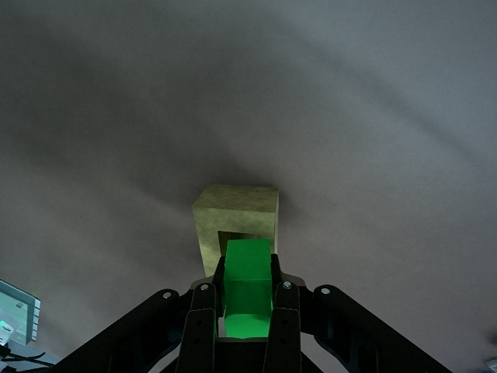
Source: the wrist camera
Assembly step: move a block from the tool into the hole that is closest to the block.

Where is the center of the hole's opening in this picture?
(239, 261)

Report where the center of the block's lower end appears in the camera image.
(250, 268)

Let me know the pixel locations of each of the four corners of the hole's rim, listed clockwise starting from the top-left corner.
(217, 230), (257, 234), (259, 288), (225, 283)

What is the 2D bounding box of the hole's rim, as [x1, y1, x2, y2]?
[217, 230, 259, 288]

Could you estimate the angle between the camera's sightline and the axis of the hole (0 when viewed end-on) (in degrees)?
49.7°

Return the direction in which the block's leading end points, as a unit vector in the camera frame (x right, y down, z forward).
[0.01, -0.47, 0.88]

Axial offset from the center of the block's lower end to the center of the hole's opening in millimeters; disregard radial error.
5.5 mm

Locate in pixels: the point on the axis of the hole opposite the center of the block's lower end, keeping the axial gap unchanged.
(238, 266)

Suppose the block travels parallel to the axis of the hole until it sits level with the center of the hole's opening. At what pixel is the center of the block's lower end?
(251, 262)

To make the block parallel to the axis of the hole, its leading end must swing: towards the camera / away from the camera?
towards

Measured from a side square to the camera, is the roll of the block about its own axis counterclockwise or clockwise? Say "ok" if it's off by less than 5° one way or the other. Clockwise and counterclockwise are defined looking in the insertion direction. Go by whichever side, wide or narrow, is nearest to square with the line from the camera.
ok

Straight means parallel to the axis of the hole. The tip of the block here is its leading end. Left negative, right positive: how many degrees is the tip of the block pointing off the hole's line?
-9.7°

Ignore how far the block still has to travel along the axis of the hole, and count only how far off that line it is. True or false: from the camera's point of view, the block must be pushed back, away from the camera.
True

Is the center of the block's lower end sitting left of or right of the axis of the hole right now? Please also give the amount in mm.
right, 10.3 mm

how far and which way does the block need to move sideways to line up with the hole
10.3 mm left
